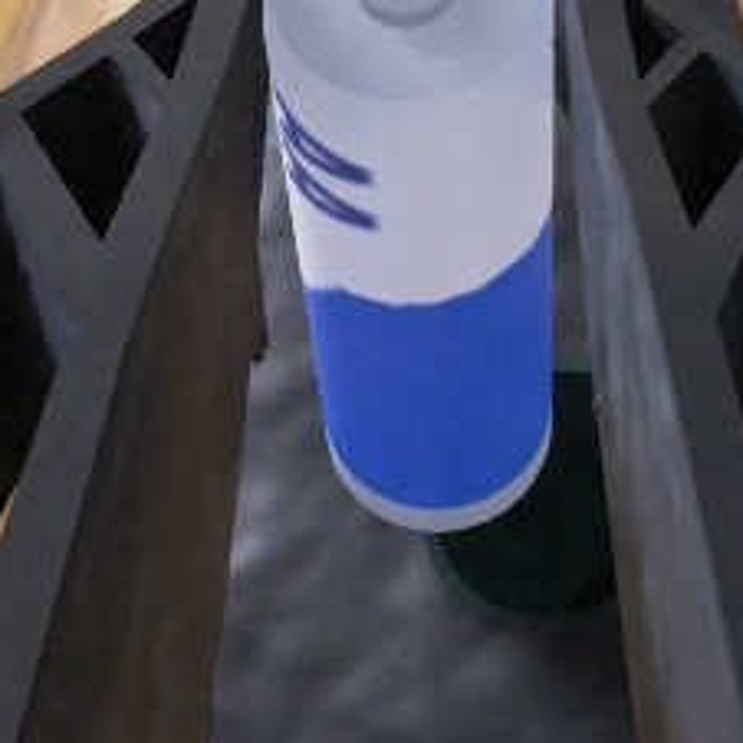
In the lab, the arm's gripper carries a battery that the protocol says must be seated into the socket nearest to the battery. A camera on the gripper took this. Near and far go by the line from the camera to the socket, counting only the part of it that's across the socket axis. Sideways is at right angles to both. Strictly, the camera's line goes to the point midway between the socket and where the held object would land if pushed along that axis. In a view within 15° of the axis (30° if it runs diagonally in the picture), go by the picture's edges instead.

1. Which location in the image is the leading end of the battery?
[439, 428]
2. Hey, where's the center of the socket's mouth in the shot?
[554, 488]
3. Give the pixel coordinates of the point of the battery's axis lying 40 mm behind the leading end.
[413, 85]
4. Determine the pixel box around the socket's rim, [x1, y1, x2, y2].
[433, 371, 678, 615]
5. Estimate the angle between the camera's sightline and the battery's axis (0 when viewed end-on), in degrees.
25°
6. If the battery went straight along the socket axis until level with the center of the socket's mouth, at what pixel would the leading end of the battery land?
[448, 443]
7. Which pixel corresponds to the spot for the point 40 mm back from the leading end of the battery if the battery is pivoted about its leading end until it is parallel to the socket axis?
[224, 93]
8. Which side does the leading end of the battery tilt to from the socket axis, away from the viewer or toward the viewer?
away
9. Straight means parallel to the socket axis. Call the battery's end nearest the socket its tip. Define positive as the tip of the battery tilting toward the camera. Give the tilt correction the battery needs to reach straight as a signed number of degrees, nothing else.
8
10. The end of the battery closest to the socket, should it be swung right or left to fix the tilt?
It should be swung right.
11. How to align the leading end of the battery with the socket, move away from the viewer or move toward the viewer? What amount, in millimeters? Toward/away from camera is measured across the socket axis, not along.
toward, 7 mm
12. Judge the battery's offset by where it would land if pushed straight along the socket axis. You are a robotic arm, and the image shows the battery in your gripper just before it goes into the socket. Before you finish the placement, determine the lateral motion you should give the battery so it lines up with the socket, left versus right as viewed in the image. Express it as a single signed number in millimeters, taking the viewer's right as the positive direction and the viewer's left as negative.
+4 mm
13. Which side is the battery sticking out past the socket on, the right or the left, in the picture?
left
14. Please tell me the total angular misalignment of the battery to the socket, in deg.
14°
